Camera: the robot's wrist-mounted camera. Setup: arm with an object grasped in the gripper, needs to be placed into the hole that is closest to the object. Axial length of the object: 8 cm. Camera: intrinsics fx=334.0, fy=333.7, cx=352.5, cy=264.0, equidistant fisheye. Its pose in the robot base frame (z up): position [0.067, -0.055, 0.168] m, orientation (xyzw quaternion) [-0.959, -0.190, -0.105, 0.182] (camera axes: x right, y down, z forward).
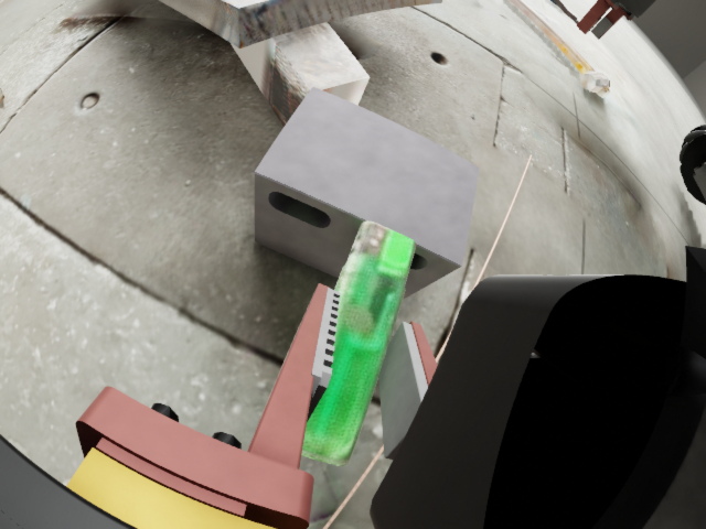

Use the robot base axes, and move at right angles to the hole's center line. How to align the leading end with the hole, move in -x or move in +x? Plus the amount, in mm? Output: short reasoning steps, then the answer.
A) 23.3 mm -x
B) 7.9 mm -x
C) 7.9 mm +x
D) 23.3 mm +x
Move right ≈ 5.1 mm, along [0.97, 0.00, 0.24]
Move away from the camera ≈ 12.1 mm, along [0.24, 0.00, -0.97]
x: 5.1 × 0.97 + 12.1 × 0.24 = 7.9 mm
=> C
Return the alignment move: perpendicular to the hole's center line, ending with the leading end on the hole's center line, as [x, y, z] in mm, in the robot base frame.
[7.9, 0.0, -10.5]
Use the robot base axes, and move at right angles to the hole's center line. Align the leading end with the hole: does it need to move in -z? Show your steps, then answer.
Move right ≈ 5.1 mm, along [0.97, 0.00, 0.24]
Move away from the camera ≈ 12.1 mm, along [0.24, 0.00, -0.97]
z: 5.1 × 0.24 + 12.1 × -0.97 = -10.5 mm
=> Yes
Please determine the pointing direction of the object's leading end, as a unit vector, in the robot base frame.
[-0.01, 1.00, 0.01]
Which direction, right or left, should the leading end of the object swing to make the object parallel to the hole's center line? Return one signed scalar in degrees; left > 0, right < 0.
-1
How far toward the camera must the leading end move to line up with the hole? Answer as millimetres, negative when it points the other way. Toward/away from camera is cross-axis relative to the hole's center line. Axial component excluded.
-12.1
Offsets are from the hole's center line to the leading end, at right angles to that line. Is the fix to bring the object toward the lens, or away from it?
Away from the lens, 12.1 mm.
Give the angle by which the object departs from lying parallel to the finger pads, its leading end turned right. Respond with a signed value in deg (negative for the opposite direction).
0
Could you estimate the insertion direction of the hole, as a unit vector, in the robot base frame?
[0.00, 1.00, 0.00]
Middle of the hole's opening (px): (396, 254)
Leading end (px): (388, 236)
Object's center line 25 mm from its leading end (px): (367, 298)
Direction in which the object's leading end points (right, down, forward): [0.32, -0.87, 0.38]
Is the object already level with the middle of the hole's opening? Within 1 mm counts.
Yes
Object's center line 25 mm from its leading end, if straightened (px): (367, 297)
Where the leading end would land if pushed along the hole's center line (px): (388, 235)
